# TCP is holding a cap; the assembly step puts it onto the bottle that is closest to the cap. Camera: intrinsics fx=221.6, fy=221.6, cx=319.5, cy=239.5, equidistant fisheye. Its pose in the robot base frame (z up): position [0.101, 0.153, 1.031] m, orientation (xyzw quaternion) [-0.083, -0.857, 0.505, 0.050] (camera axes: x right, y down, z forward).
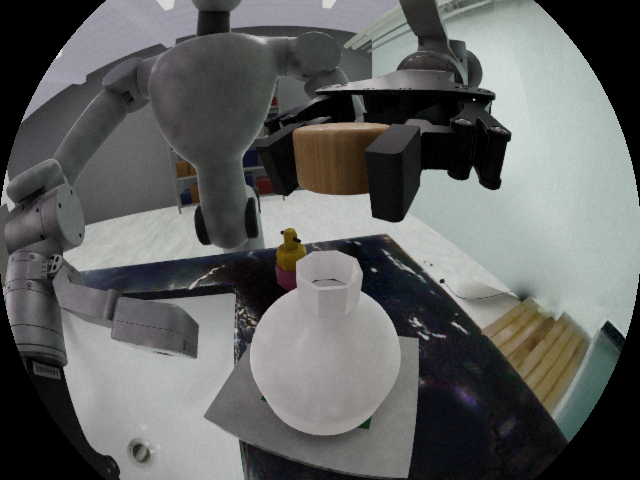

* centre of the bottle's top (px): (328, 267)
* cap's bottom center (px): (345, 178)
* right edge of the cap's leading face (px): (392, 178)
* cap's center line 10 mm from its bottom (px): (344, 146)
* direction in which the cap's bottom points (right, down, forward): [0.07, 0.83, 0.55]
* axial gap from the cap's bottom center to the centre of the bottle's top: 30.5 mm
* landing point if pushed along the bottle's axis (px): (341, 259)
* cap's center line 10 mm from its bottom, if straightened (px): (346, 146)
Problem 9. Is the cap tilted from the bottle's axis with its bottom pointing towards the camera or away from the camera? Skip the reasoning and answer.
away
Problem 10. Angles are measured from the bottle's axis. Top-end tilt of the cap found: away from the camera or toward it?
The top end is tilted 5° toward the camera.
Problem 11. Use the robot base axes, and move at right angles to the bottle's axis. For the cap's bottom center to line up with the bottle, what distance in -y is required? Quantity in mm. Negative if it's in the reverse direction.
-3.9
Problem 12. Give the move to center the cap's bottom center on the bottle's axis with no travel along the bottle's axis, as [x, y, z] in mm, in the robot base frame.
[5.9, 3.9, 0.0]
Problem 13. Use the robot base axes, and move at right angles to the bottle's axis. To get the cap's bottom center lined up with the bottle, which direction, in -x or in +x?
+x
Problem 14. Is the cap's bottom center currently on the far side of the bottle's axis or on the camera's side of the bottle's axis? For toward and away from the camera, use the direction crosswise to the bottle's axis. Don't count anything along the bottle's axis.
far side
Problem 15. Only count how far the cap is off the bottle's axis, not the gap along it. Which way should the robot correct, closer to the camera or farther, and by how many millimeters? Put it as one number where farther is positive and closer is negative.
-5.4 mm
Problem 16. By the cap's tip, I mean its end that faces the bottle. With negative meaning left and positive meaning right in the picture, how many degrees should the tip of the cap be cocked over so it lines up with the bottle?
-4°
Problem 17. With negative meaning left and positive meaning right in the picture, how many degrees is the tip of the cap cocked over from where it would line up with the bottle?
4°
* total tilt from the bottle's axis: 6°
